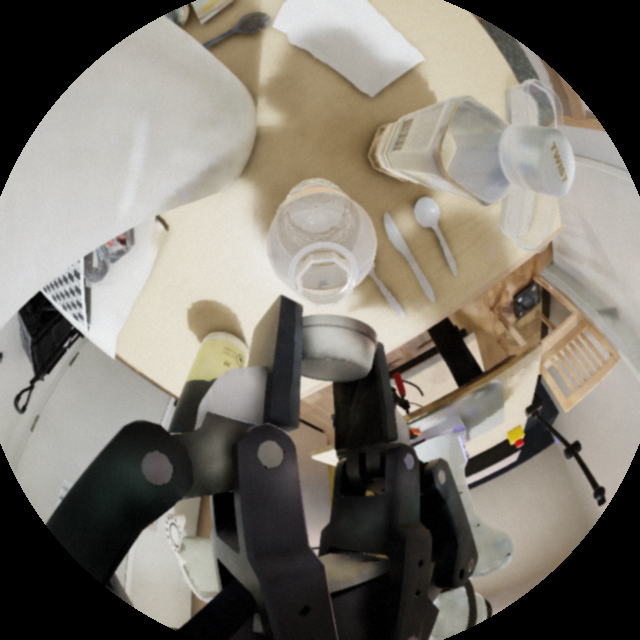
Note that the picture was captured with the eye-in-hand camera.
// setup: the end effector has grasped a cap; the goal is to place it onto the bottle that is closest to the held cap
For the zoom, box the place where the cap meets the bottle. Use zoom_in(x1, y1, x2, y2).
zoom_in(250, 200, 430, 380)
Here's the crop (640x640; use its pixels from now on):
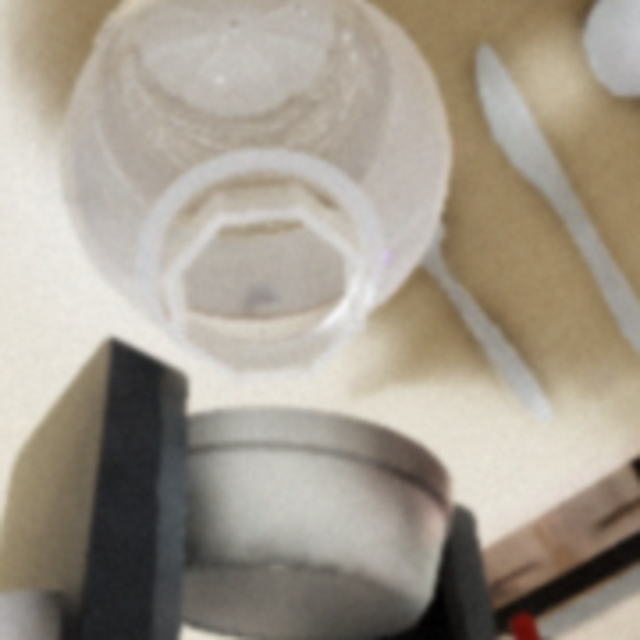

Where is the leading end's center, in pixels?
[287, 489]

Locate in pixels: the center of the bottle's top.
[267, 301]

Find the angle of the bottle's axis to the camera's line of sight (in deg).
29°

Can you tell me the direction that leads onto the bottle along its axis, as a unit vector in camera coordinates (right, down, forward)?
[-0.04, -0.61, 0.79]

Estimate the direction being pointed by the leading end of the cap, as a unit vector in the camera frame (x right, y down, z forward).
[0.11, -0.86, 0.49]

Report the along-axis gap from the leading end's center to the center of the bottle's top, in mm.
29 mm

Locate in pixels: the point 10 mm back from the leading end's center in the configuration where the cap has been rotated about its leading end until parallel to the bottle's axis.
[295, 569]

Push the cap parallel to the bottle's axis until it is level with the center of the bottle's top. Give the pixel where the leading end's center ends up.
[268, 328]

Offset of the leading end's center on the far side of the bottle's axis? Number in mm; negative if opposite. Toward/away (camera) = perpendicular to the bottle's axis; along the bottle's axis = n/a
4

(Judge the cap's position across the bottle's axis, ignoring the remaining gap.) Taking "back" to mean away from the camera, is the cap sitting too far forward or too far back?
too far back

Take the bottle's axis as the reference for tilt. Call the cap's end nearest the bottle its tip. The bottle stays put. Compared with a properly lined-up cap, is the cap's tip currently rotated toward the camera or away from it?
The tip is rotated 22° toward the camera.

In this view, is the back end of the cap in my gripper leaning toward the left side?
Yes

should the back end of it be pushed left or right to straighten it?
right
